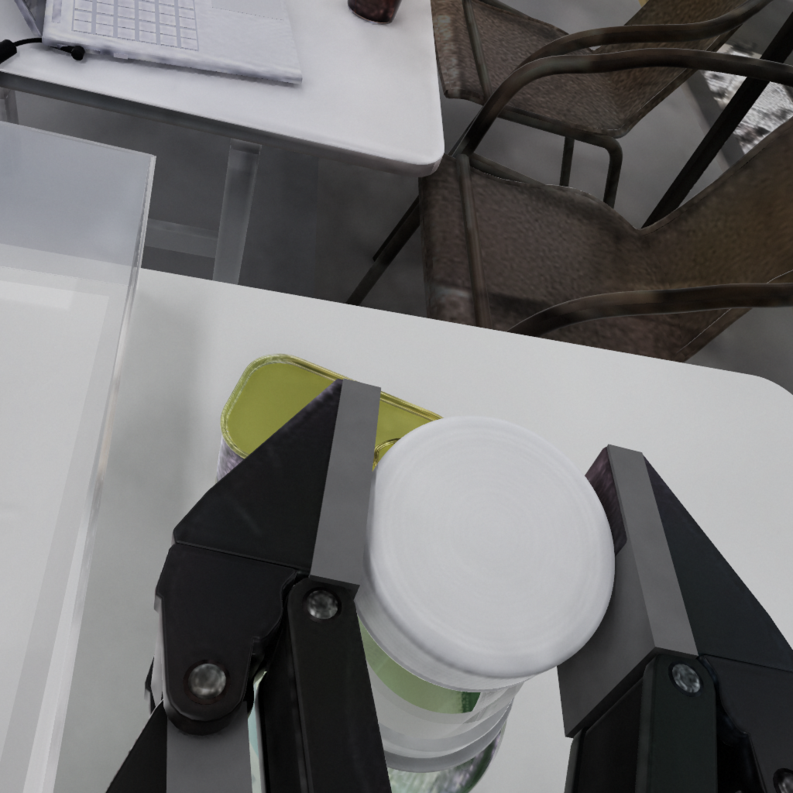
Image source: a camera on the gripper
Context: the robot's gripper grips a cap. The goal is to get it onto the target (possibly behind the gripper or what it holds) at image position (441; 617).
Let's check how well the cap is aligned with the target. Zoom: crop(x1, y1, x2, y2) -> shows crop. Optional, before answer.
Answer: crop(150, 343, 600, 793)
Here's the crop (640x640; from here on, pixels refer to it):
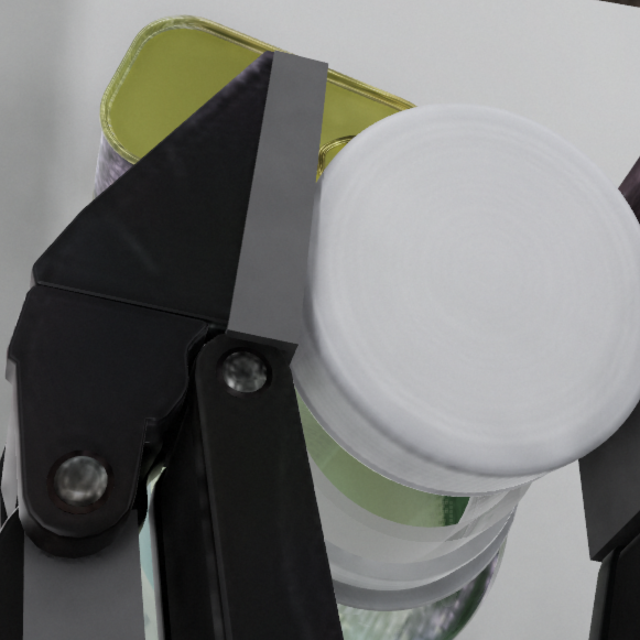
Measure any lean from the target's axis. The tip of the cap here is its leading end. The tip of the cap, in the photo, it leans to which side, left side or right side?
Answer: right
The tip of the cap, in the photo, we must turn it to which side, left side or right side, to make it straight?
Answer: left
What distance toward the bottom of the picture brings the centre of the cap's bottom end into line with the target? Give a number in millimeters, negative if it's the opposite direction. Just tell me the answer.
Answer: 2.4
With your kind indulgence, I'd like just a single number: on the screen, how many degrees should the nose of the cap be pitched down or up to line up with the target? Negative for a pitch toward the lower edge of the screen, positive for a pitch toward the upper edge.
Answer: -9°
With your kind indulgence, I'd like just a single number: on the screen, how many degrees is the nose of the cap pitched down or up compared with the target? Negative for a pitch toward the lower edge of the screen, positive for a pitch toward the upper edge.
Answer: +9°
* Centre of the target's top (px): x=414, y=390
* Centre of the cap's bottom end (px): x=450, y=304
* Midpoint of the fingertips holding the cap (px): x=453, y=177
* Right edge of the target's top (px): x=547, y=405
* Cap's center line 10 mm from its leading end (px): x=481, y=276
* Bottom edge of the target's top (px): x=420, y=543
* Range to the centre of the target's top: 13.4 cm
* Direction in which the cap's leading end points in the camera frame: [-0.24, 0.47, 0.85]
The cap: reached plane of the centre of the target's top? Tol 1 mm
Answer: No
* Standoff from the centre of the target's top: 18.9 mm
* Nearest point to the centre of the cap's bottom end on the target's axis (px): x=472, y=328
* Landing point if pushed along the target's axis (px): x=395, y=369
